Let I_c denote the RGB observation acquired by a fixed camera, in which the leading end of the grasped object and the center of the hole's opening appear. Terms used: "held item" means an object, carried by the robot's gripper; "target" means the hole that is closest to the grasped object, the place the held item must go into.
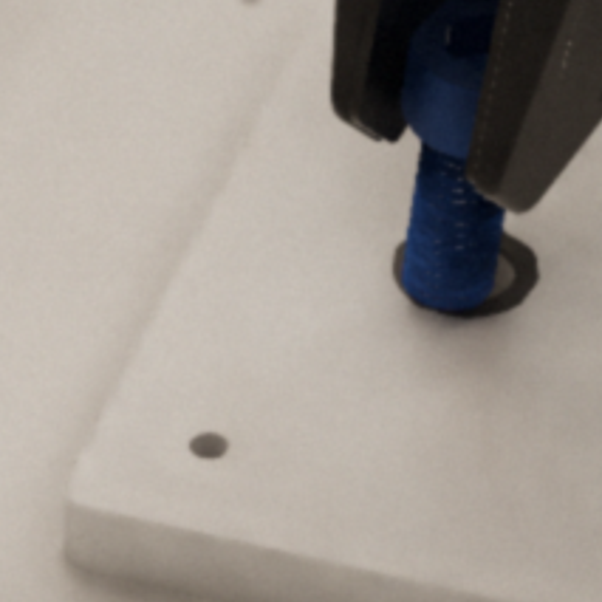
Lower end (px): (446,284)
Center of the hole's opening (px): (465,269)
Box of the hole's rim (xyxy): [415, 237, 515, 302]
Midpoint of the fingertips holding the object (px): (432,165)
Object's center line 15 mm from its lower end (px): (465,159)
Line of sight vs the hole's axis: 49°
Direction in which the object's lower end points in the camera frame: [-0.07, 0.69, 0.72]
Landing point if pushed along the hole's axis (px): (446,293)
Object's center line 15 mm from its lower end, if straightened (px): (449,152)
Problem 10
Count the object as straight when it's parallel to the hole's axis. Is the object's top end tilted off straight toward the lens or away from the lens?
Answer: Toward the lens, 3 degrees.
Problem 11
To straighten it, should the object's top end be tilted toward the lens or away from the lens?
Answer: Away from the lens, 3 degrees.
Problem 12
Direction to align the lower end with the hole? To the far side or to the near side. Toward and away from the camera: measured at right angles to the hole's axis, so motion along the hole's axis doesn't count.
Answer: Far side
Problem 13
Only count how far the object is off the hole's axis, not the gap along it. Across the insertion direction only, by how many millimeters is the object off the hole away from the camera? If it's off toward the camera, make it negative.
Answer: -3.3 mm
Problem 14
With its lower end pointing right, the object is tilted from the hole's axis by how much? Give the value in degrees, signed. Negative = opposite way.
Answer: -6
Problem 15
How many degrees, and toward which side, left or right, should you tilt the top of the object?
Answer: 6 degrees, left
